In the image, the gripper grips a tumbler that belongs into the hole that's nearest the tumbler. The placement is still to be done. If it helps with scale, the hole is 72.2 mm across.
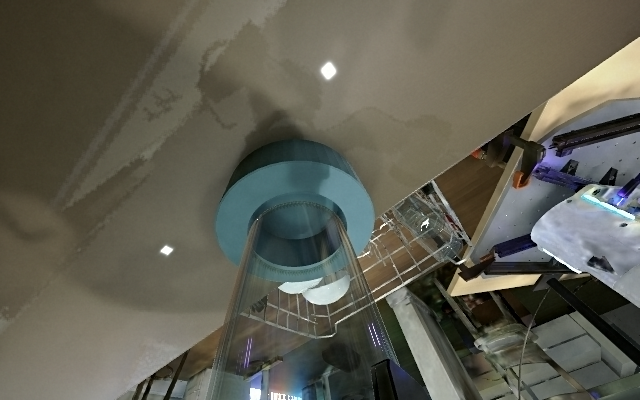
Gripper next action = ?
Shift the tumbler 3 mm away from the camera. Then slide it straight in.
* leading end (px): [298, 240]
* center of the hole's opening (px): [298, 233]
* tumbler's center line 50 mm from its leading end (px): [302, 310]
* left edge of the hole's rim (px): [247, 238]
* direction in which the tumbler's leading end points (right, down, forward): [-0.13, -0.55, 0.83]
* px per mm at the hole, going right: 1.4
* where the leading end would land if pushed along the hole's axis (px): [297, 230]
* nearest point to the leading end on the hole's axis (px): [299, 243]
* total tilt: 0°
